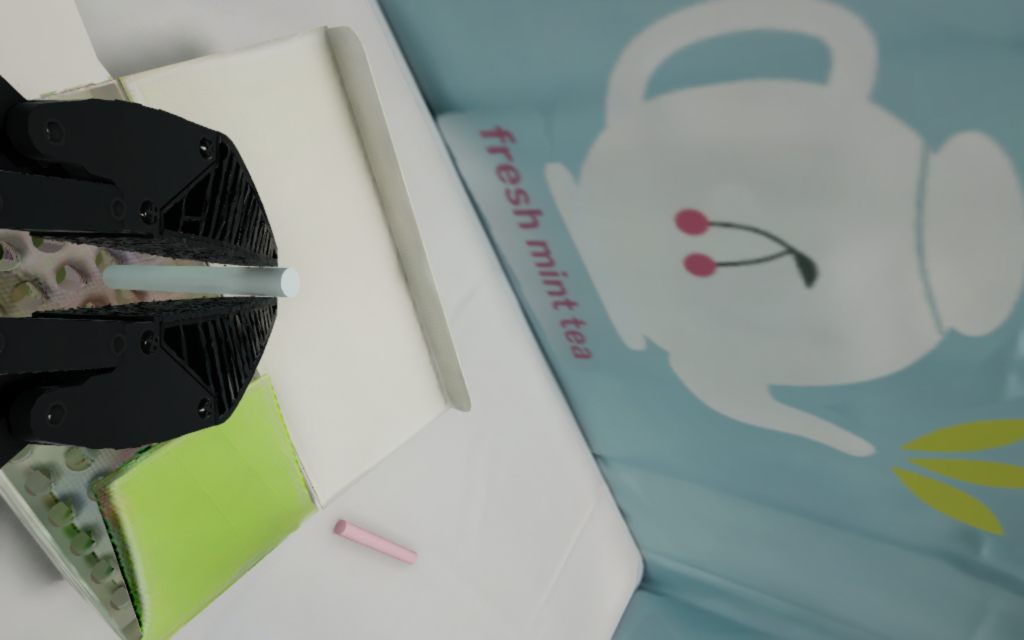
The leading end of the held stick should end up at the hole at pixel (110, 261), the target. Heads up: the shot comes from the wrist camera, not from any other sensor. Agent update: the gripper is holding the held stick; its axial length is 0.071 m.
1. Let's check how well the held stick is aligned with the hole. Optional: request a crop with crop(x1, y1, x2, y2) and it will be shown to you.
crop(70, 240, 180, 350)
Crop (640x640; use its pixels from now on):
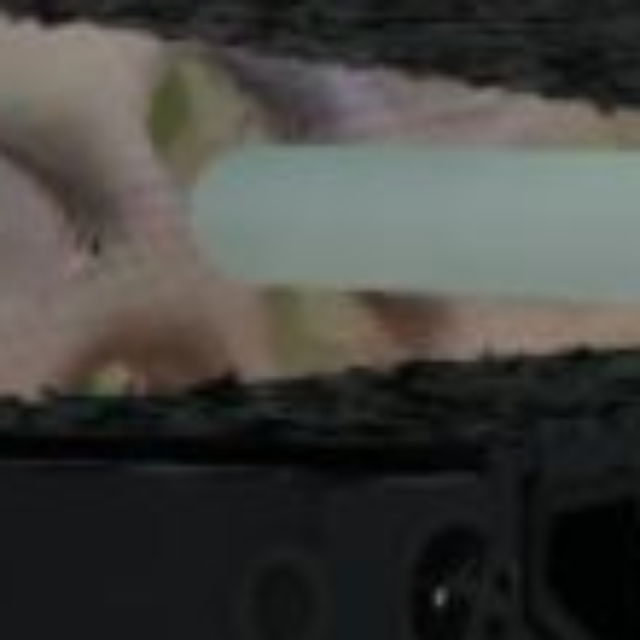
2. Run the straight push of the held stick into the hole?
No. Tilt the held stick's tail end 7.4° down in the image and 18.0° towards the camera, pivoting on its leading end. Move the held stick 4.7 mm up in the image. Then slide it straight in.
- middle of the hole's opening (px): (235, 126)
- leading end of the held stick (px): (248, 215)
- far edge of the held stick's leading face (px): (310, 230)
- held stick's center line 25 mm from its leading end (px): (587, 225)
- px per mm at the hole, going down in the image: 17.6
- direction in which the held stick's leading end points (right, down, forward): [-0.94, -0.05, 0.34]
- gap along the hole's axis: 3.7 mm
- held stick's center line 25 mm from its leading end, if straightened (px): (437, 257)
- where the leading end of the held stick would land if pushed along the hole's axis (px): (222, 209)
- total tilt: 19.4°
